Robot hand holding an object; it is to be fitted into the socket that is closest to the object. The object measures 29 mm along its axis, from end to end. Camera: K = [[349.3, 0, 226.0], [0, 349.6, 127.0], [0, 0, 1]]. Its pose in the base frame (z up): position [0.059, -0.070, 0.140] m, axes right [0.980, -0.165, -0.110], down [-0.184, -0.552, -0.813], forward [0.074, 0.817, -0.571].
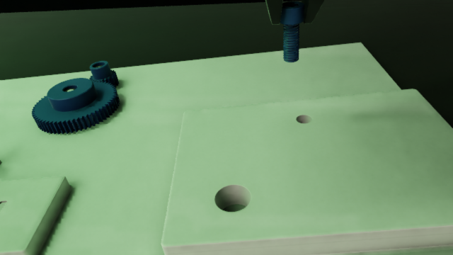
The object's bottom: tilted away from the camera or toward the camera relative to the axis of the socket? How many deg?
1 deg toward

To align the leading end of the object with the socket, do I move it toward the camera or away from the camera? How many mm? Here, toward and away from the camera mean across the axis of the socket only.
1.0 mm toward

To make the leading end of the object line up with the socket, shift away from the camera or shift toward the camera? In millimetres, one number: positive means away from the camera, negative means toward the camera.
-1.0

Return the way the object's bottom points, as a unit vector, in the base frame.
[-0.01, -0.02, -1.00]

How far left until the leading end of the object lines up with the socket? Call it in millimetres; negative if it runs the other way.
-7.5

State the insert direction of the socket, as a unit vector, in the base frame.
[0.00, 0.00, -1.00]

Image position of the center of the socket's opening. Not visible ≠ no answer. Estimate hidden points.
(304,118)

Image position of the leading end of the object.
(291,59)

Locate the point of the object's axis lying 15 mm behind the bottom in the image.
(291,32)

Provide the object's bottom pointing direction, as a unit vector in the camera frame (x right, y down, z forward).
[0.10, 0.82, 0.56]

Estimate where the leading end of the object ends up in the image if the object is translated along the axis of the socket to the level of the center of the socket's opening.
(291,118)
